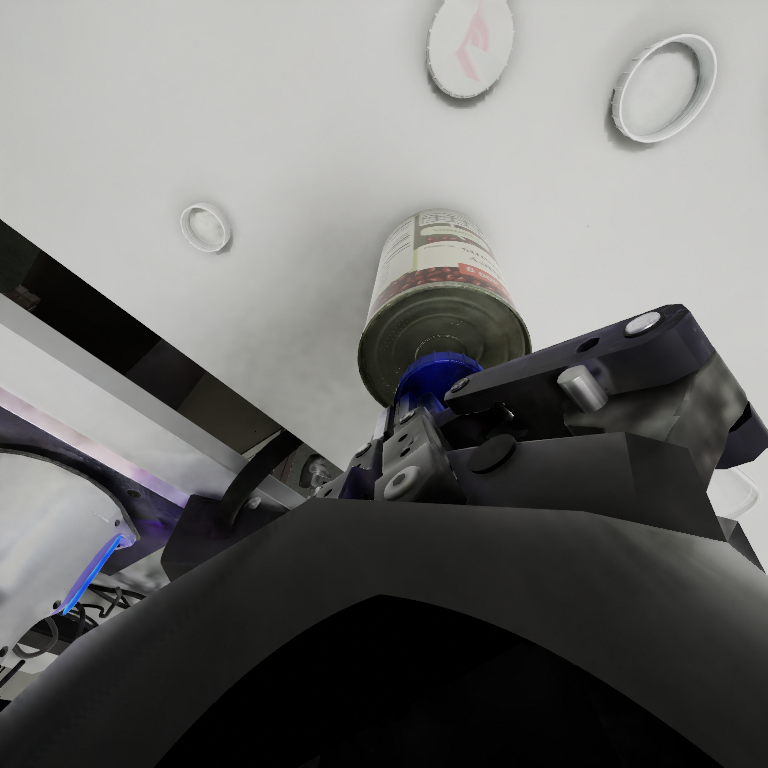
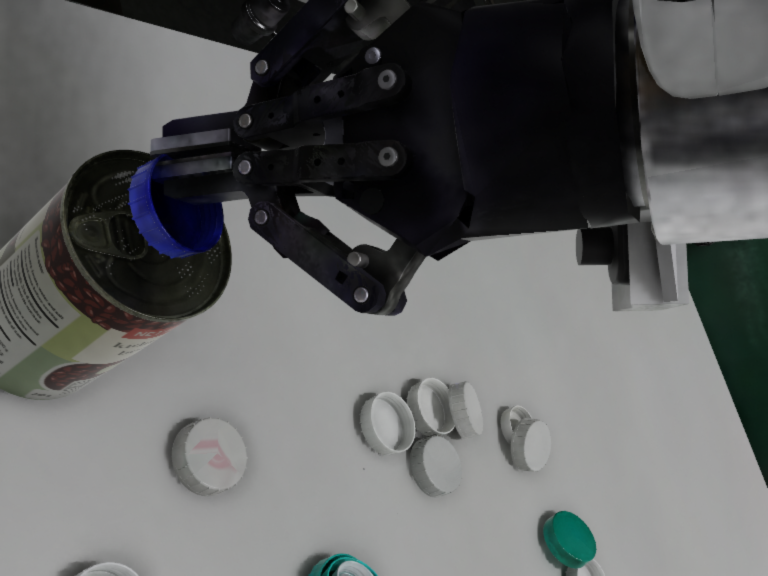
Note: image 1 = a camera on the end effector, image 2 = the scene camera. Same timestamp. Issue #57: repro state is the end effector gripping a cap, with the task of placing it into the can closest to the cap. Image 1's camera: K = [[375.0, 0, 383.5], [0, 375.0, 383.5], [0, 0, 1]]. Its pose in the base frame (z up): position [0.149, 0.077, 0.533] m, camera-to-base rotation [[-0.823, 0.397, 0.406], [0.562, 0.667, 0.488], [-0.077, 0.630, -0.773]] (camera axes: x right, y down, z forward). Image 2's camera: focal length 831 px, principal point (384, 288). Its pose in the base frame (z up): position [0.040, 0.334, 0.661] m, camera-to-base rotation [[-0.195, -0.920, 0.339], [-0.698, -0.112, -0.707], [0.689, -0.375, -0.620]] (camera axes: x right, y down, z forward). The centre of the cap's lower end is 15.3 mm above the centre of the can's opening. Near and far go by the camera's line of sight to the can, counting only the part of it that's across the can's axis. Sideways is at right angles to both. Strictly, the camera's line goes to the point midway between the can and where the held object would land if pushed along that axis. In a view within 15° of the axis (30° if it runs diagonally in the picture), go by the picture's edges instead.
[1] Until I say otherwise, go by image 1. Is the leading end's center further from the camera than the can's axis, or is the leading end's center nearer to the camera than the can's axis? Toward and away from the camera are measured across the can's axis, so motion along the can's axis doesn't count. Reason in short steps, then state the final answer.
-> Image 1: leading end at (444, 394), can at (442, 364)
Image 2: leading end at (166, 210), can at (154, 232)
Let g be the gap along the axis, d the offset away from image 1's camera, and s the offset to the right in image 1
s ≈ -0.2 mm
In image 1 it looks 12.2 mm out along the axis: 0.59 g + 0.81 d = 12.2
In image 2 it looks 9.0 mm out along the axis: 0.65 g - 0.29 d - 0.7 s = 9.0
Solving: g = 15.4 mm, d = 3.9 mm
=> Further
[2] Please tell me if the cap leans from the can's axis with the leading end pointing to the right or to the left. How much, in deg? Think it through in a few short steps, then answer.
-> Leading end at (444, 394)
10 mm back along its center line: (444, 406)
If it were straight, that would be at (445, 411)
The difference has a component of 0.0 px to the left
At about 2.6 px/mm, that's 0.0 / 2.6 = 0.0 mm
Its tail end leans asin(0.0 / 10) = 0° that way
=> 0 degrees
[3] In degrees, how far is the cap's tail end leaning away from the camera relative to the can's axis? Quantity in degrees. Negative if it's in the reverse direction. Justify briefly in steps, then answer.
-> If it were straight, the cap would be seen about 41° from end-on
It's seen about 26° from end-on
Its tail end leans 41 - 26 = 15° nearer to the camera, so its leading end points further from the camera
=> -15
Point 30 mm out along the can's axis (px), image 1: (445, 412)
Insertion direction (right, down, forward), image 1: [0.08, -0.63, 0.77]
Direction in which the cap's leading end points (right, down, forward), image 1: [0.11, -0.42, 0.90]
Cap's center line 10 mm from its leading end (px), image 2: (184, 203)
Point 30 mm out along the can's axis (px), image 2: (195, 199)
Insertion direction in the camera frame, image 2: [-0.69, 0.37, 0.62]
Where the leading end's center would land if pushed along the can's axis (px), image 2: (145, 227)
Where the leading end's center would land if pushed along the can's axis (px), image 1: (442, 372)
